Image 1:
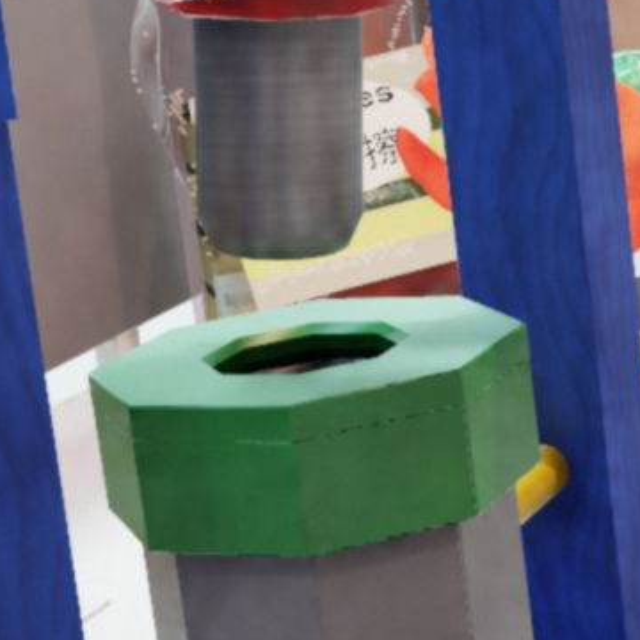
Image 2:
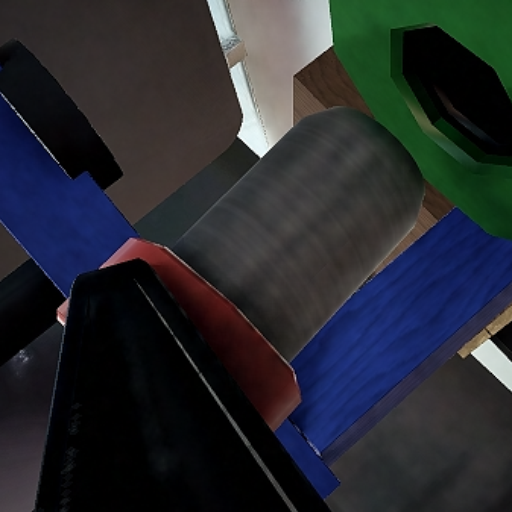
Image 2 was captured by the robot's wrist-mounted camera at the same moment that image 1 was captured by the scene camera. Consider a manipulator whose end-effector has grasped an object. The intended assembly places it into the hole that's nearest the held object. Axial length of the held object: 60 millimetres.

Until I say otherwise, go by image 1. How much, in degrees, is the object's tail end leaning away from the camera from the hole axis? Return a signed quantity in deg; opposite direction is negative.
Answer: -3
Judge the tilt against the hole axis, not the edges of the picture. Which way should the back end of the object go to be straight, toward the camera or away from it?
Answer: Away from the camera, by 3°.
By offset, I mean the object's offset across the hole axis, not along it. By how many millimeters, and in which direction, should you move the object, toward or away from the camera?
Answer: 1.3 mm toward the camera
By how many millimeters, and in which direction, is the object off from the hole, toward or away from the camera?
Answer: 1.3 mm away from the camera
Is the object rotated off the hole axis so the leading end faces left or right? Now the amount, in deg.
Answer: left, 6°
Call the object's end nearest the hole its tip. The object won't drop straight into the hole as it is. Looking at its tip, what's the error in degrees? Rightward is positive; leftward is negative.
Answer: -6°
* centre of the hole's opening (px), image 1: (304, 349)
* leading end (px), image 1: (280, 245)
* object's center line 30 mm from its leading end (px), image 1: (277, 47)
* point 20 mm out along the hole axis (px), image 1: (287, 219)
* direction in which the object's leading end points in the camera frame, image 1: [0.00, 0.98, 0.22]
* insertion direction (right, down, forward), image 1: [0.12, 0.98, 0.17]
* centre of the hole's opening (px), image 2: (454, 104)
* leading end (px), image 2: (374, 155)
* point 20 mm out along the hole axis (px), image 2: (365, 178)
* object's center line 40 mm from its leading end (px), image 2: (202, 334)
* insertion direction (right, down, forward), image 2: [0.76, -0.63, 0.17]
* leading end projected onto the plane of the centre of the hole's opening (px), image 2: (446, 96)
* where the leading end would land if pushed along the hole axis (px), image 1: (294, 348)
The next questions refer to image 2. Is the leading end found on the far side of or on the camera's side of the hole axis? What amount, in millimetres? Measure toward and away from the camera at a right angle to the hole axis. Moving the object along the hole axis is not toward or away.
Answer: far side, 0.4 mm
